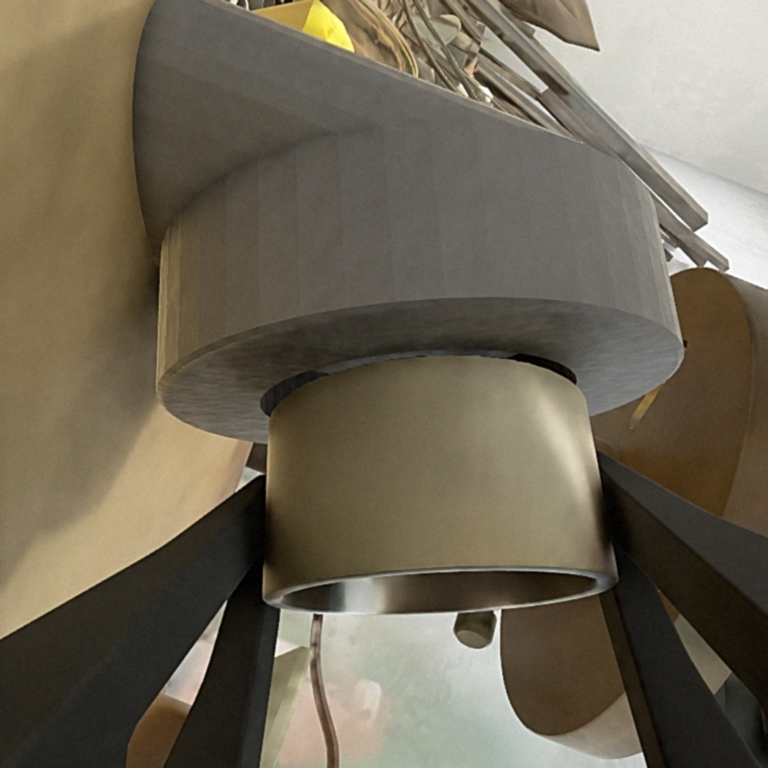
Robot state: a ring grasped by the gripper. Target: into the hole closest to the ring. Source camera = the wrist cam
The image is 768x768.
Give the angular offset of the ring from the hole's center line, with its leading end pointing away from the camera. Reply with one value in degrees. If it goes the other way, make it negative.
9
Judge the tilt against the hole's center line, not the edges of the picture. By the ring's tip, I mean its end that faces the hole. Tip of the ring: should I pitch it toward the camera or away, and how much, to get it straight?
Toward, 9°
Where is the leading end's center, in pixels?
(426, 425)
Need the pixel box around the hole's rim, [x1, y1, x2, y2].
[259, 349, 576, 434]
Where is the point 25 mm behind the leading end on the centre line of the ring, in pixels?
(436, 568)
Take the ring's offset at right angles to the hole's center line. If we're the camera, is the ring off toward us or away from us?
toward us
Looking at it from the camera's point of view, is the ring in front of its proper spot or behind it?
front
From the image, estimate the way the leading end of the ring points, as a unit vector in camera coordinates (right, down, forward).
[-0.04, -0.91, 0.42]
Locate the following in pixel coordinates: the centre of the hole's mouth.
(417, 401)
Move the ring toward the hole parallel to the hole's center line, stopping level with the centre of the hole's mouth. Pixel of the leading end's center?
(423, 396)
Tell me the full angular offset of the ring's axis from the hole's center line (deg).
9°
